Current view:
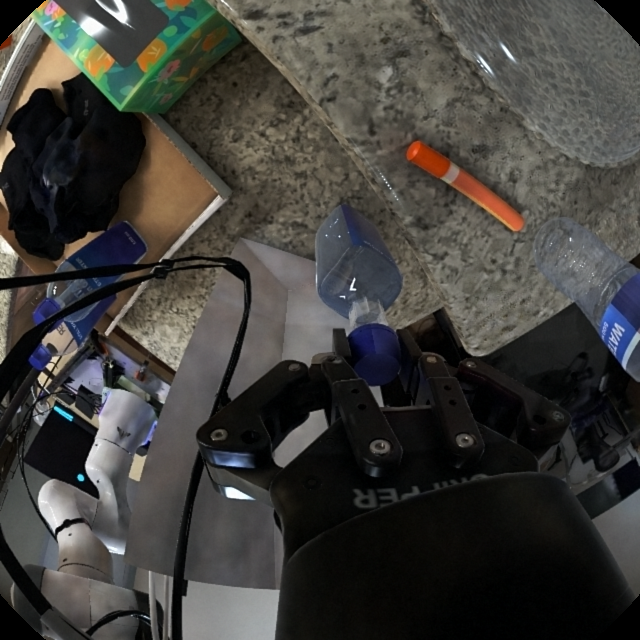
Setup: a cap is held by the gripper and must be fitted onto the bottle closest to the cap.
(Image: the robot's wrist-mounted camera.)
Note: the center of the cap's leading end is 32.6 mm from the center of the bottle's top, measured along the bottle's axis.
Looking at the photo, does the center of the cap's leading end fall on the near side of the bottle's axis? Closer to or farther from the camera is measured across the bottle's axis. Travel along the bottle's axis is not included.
Yes

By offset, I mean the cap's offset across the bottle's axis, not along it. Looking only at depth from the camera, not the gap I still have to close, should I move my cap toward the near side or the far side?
Toward the far side.

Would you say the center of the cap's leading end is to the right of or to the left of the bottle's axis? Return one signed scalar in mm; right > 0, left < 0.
-1.3

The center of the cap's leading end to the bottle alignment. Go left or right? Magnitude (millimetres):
Right, 1.3 mm
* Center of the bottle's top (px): [369, 325]
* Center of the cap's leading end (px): [371, 344]
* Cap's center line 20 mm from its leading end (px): [376, 369]
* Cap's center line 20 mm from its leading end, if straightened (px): [376, 370]
